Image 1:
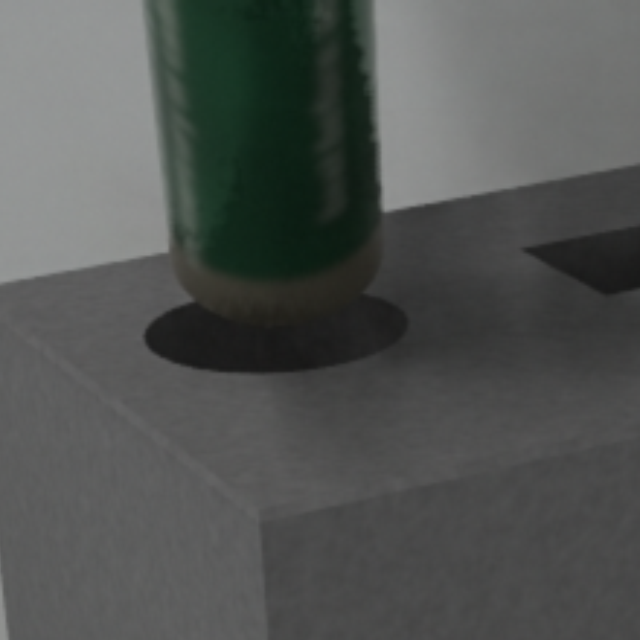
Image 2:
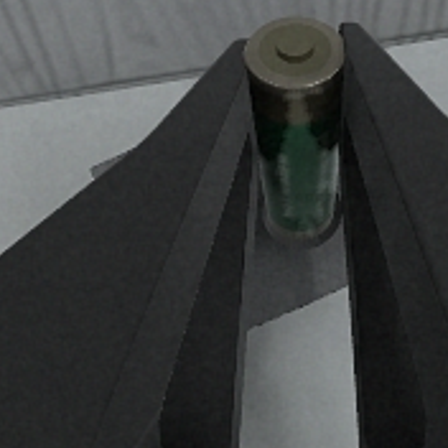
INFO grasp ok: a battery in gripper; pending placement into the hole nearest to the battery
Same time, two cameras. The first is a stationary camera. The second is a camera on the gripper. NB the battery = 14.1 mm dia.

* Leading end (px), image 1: (277, 256)
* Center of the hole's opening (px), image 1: (276, 328)
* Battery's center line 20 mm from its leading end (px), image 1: (260, 23)
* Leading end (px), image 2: (300, 211)
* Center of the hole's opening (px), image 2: (302, 210)
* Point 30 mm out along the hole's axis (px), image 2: (303, 217)
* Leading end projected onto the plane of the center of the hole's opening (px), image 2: (300, 210)
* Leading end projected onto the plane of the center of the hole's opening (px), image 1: (282, 329)
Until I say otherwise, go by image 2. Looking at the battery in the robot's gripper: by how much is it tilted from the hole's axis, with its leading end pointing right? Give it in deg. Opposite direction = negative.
1
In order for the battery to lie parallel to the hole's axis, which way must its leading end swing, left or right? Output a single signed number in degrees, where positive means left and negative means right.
1
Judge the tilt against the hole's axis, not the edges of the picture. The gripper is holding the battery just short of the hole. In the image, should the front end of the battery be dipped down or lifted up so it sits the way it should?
up
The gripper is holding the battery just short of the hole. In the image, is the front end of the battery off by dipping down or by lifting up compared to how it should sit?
down
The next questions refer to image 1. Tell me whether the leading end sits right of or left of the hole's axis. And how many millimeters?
Right, 0.4 mm
